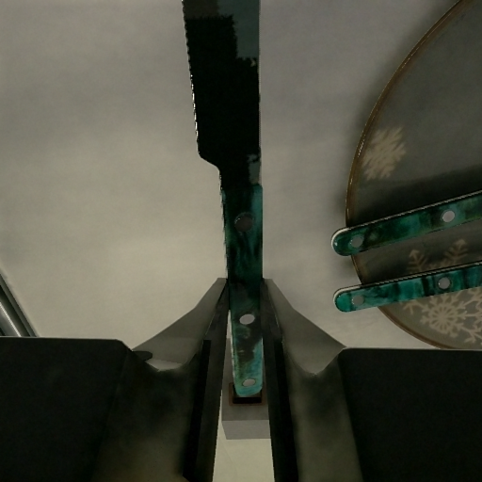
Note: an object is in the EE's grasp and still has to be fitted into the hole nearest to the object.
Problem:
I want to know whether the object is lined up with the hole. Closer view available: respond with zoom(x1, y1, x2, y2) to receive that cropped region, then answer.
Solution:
zoom(190, 320, 290, 420)
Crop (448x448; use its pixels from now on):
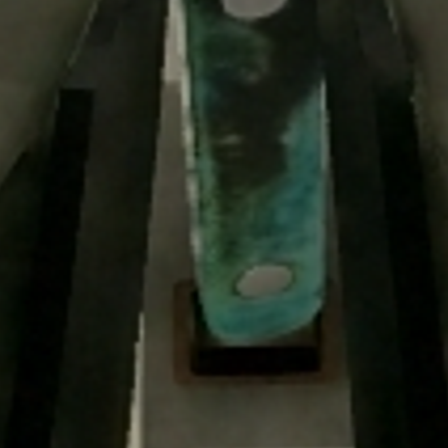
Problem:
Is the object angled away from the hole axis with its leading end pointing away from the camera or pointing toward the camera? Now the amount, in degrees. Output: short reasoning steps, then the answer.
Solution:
If it were straight, the object would be seen about 16° from end-on
It's seen about 29° from end-on
Its rear end leans 29 - 16 = 13° away from the camera, so its leading end points toward the camera
So: Toward, 13°
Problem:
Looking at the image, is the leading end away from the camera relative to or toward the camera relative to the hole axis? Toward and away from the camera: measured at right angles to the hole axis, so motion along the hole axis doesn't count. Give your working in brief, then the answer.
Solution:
Leading end at x=259, y=311, hole at x=255, y=330
Gap along the axis ≈ 0.9 mm
Pushed straight in, it lands at x=259, y=313
Its miss has a component of 16.3 px away from the camera
Scale that way ≈ 9.34 px/mm
Offset = 16.3 / 9.34 = 1.7 mm
So: Away
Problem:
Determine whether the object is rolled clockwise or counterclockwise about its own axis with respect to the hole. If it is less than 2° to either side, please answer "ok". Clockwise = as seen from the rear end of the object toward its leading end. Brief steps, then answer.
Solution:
Across its leading end, its midline runs from x=222, y=319 to x=295, y=304
Matched to the hole, that would run from x=221, y=312 to x=296, y=310
So it's rolled about 11° counterclockwise
So: Counterclockwise
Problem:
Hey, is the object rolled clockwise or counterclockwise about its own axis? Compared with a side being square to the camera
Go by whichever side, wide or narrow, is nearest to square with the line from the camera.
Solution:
Counterclockwise
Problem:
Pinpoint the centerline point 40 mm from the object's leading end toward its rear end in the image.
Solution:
x=251, y=93
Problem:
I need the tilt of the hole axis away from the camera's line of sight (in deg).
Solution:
16°
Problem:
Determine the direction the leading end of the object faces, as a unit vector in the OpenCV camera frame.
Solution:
[0.03, 0.77, 0.64]
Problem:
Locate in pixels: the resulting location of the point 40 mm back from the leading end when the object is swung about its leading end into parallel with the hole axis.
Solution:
x=253, y=181
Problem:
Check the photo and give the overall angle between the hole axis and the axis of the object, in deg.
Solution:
13°
